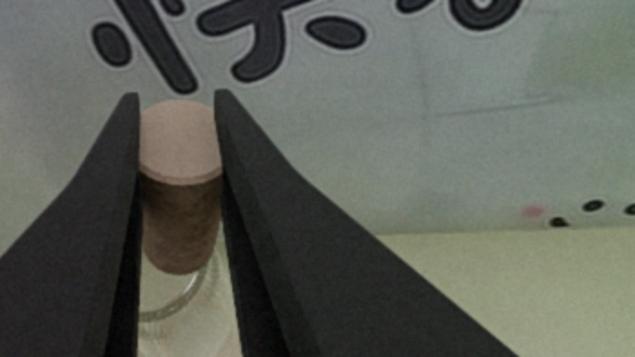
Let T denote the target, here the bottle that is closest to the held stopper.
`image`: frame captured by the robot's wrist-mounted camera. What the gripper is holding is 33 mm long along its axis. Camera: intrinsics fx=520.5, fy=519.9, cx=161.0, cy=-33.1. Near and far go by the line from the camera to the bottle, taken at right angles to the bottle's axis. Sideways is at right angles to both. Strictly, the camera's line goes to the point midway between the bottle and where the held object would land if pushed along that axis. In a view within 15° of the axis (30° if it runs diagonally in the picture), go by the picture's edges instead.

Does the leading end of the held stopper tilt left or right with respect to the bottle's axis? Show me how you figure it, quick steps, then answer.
Leading end at (178, 242)
30 mm back along its center line: (180, 147)
If it were straight, that would be at (137, 165)
The difference has a component of 46.9 px right
At about 5.01 px/mm, that's 46.9 / 5.01 = 9.4 mm
Its upper end leans asin(9.4 / 30) = 18° that way, so its leading end points left
Answer: Left
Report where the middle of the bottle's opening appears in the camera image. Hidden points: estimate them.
(150, 253)
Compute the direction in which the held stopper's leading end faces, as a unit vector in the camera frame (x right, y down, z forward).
[0.00, 0.89, 0.46]
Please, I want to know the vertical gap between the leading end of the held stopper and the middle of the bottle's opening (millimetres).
2.5
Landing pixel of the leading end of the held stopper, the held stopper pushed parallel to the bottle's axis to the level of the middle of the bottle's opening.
(181, 247)
